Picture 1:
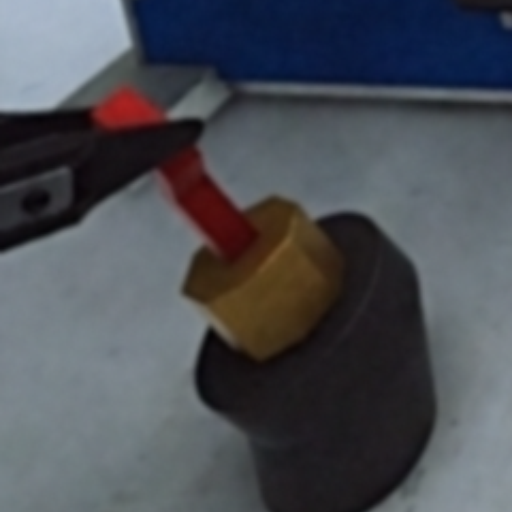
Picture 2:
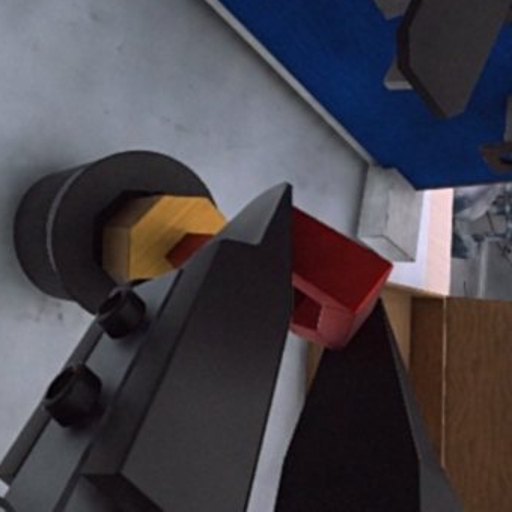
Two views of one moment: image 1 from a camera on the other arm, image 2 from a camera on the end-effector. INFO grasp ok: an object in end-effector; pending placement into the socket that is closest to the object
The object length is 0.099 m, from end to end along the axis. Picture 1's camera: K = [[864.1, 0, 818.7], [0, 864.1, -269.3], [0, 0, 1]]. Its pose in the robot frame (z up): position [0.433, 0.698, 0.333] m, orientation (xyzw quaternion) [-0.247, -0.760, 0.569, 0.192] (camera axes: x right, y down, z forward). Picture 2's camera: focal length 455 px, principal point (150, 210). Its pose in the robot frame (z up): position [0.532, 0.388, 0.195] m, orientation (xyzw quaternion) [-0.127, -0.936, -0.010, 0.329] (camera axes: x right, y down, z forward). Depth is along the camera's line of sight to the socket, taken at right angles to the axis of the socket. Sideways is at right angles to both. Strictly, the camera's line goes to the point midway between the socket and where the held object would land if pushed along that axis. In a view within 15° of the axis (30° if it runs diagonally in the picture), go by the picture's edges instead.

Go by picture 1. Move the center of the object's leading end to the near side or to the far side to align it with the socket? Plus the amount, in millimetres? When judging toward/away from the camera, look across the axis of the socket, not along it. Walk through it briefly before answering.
Picture 1: leading end at (292, 303), socket at (290, 302)
Picture 2: leading end at (148, 247), socket at (141, 239)
Let g be the gap along the axis, d the offset away from picture 1's camera, and s the offset downward in picture 1
s ≈ -0.1 mm
In picture 1 it looks -0.8 mm out along the axis: 0.78 g + 0.63 d = -0.8
In picture 2 it looks 3.4 mm out along the axis: 0.28 g - 0.78 d - 0.55 s = 3.4
Solving: g = 1.9 mm, d = -3.6 mm
=> 3.6 mm to the far side
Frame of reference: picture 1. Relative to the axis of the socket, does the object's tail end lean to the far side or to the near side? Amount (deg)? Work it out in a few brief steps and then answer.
If it were straight, the object would be seen about 51° from end-on
It's seen about 52° from end-on
Its tail end leans 52 - 51 = 1° to the far side, so its leading end points to the near side
=> 1 degree to the far side
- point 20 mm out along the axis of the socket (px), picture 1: (254, 270)
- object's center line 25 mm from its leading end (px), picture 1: (250, 257)
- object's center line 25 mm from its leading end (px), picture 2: (176, 252)
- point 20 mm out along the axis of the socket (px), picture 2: (158, 245)
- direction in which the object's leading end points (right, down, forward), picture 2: [-0.33, 0.02, 0.94]
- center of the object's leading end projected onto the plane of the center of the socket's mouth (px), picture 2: (147, 247)
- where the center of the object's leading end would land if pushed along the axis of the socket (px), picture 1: (295, 306)
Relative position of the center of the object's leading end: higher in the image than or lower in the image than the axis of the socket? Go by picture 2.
lower
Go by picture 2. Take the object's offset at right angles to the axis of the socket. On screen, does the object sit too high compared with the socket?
No
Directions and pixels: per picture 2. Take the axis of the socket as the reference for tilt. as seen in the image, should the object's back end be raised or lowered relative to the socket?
it should be lowered.
